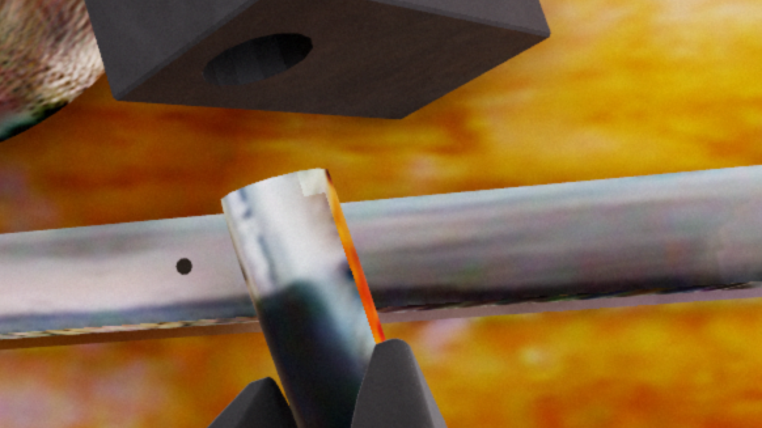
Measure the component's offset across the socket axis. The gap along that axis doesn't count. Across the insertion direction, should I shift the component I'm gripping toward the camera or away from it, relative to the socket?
I should shift it away from the camera.
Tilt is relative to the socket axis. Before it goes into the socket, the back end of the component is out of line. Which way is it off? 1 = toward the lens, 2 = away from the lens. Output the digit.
2
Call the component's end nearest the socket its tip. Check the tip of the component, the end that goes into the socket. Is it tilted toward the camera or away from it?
Toward the camera
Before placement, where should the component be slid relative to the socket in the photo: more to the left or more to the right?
It should be slid more to the right.
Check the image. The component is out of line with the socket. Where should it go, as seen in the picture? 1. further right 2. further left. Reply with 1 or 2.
1
